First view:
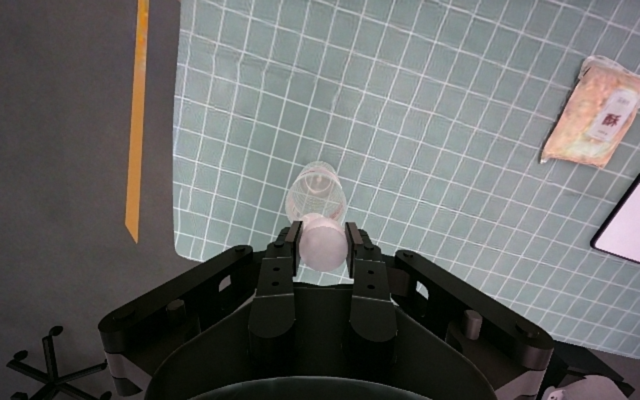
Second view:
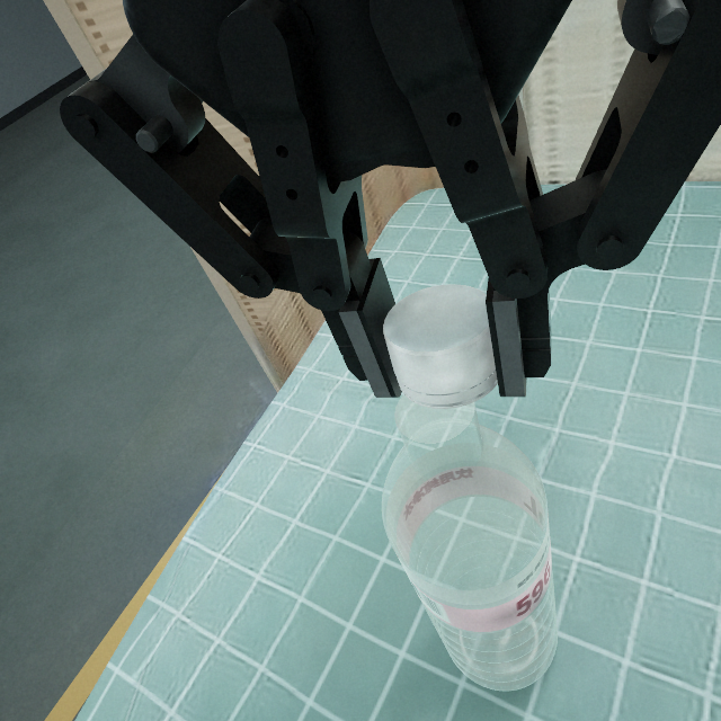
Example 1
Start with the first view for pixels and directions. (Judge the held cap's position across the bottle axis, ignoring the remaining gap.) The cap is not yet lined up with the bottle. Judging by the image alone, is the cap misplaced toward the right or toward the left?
Toward the right
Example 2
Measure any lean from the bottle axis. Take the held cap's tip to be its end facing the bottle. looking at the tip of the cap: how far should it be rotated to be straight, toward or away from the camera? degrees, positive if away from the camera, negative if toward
-6°
